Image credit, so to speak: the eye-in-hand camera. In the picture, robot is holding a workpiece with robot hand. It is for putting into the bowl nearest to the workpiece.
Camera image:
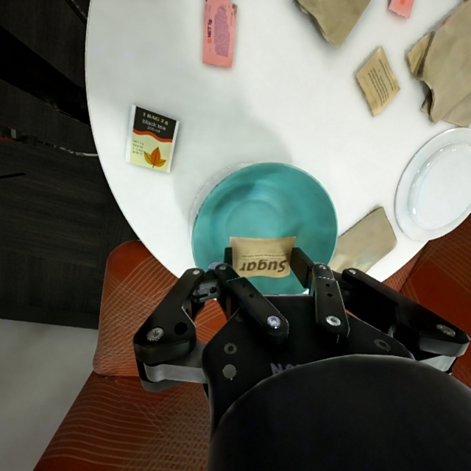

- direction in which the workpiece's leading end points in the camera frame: [-0.03, -0.35, 0.94]
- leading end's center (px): x=260, y=259

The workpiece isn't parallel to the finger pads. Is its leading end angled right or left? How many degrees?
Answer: Unclear from this view: probably between 5 deg left and 26 deg right. I'd look again from closer, or from another side.
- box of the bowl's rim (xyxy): [193, 165, 336, 306]

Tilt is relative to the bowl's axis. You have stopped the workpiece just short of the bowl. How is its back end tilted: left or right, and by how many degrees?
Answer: Left, 7°

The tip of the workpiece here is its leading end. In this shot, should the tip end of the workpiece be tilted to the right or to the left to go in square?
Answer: It should be tilted to the left.
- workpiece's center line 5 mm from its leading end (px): x=261, y=261
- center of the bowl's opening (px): x=269, y=244

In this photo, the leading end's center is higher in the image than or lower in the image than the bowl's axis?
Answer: lower

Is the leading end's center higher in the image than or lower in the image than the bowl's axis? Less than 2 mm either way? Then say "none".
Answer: lower
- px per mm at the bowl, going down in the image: 0.8
